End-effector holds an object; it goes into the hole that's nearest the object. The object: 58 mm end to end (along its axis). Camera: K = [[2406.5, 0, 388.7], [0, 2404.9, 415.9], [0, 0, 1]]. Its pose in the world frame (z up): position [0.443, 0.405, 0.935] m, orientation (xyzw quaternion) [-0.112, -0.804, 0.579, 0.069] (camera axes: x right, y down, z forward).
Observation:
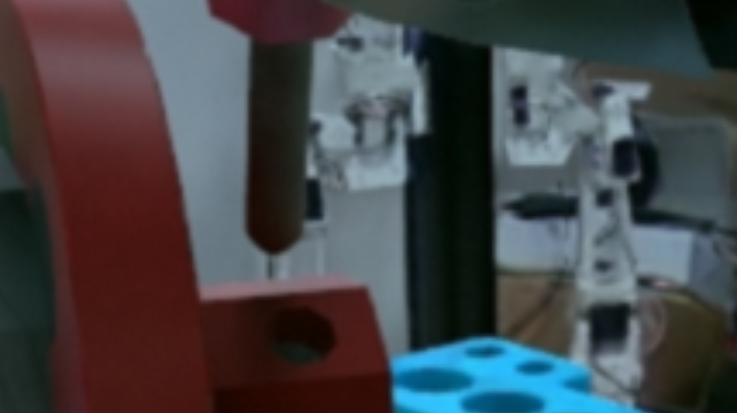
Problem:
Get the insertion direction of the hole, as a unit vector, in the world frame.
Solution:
[0.00, -0.60, -0.80]

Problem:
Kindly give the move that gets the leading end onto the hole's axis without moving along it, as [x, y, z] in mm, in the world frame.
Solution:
[-0.6, 7.4, -5.6]

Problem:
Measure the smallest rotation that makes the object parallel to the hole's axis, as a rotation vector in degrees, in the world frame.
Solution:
[-1, -4, 3]

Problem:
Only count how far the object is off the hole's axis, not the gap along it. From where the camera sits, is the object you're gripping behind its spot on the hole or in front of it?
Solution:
Behind

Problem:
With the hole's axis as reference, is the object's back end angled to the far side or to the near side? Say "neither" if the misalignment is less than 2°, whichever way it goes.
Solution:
neither

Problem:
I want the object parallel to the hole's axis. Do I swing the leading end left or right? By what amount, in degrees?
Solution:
Left, 4°

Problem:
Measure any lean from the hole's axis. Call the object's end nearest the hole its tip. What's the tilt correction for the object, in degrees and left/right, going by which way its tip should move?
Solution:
4° left
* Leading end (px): (273, 241)
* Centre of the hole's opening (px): (300, 335)
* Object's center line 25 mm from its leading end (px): (282, 37)
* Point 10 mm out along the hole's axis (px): (314, 261)
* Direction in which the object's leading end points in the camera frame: [-0.06, 0.57, 0.82]
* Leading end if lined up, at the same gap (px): (302, 326)
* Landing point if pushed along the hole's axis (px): (272, 251)
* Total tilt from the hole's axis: 5°
